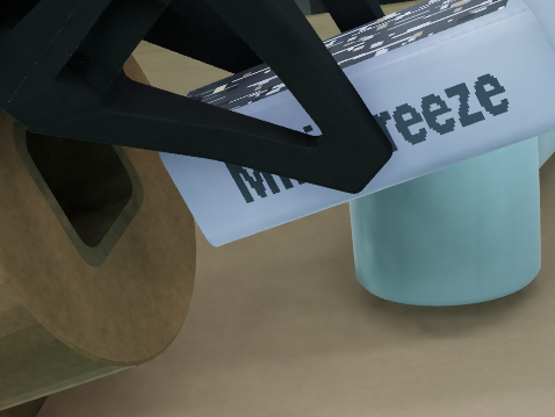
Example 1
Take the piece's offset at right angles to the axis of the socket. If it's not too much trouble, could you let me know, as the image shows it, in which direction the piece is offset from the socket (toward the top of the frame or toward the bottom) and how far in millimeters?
Toward the bottom of the frame, 11.4 mm

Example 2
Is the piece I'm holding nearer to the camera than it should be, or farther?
It's farther than it should be.

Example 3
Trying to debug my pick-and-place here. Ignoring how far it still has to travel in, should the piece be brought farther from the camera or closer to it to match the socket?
Closer
